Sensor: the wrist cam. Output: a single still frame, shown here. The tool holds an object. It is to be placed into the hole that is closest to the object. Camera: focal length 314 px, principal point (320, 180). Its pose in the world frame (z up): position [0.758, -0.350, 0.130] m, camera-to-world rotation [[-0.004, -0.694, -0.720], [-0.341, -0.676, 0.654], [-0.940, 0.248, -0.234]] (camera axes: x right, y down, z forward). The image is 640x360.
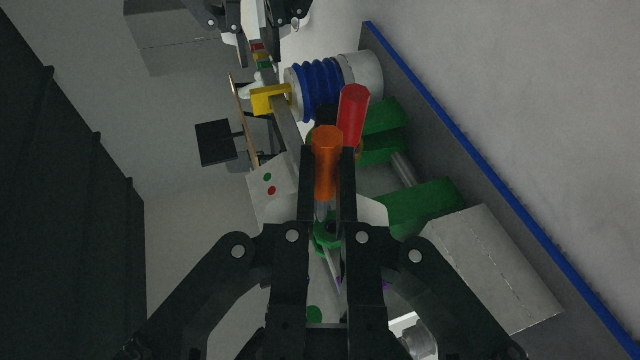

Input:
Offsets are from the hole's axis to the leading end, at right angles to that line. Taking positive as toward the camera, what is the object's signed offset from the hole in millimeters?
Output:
+3.2 mm
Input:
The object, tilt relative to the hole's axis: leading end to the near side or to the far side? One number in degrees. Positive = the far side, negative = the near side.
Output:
0
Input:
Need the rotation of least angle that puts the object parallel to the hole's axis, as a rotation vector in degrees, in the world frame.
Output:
[0, 1, -1]
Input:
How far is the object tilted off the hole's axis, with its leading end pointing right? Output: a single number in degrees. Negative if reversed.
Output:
1
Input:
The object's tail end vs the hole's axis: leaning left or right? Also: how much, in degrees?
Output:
Left, 1 degree
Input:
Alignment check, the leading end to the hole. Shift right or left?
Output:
Right
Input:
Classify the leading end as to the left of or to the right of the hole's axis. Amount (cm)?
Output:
Left, 0.76 cm
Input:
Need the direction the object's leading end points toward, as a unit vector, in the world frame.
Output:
[-0.99, 0.16, -0.02]
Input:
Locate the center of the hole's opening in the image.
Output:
(332, 226)
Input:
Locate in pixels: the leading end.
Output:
(321, 220)
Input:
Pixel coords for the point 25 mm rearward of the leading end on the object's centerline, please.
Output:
(322, 198)
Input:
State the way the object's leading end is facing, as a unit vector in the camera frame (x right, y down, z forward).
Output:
[-0.03, 0.57, 0.82]
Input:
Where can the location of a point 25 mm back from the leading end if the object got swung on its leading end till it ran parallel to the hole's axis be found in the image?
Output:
(323, 198)
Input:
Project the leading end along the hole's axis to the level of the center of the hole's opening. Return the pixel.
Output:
(319, 229)
